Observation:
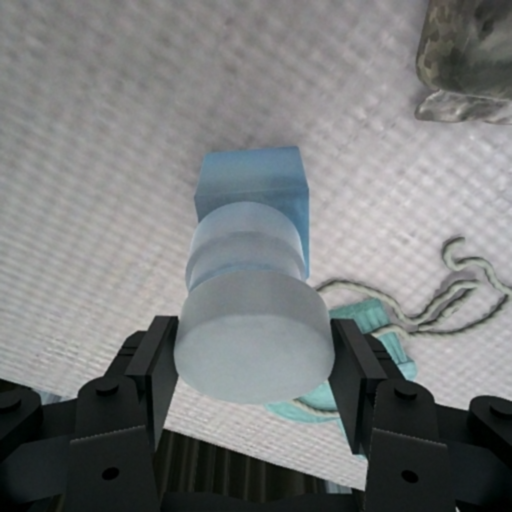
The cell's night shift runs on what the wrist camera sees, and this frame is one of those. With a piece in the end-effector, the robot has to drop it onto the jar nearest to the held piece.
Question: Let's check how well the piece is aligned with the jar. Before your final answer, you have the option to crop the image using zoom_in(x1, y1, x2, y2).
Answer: zoom_in(140, 150, 400, 410)
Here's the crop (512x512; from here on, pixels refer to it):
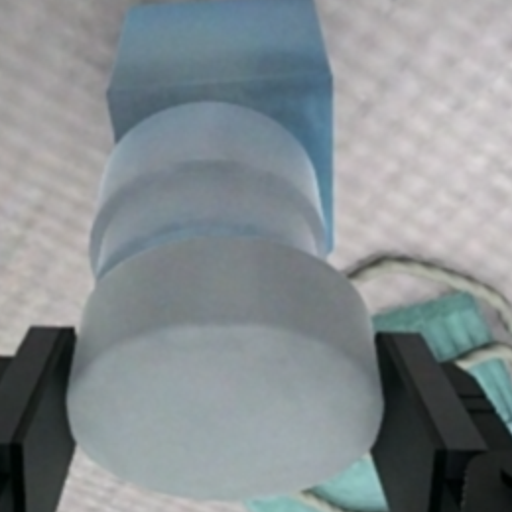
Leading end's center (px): (225, 335)
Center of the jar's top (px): (208, 311)
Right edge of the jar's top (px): (325, 311)
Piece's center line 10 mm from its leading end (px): (225, 383)
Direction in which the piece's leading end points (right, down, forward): [0.01, -0.68, 0.73]
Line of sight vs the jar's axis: 43°
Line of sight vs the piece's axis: 52°
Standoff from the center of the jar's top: 15 mm
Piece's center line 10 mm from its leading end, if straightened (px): (226, 378)

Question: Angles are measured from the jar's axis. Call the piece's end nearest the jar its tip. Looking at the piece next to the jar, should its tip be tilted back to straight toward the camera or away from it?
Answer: Its tip should be tilted back away from the camera.

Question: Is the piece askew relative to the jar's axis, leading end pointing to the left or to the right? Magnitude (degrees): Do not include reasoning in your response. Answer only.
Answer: 1° right

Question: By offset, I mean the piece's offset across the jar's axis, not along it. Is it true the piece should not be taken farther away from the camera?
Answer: No
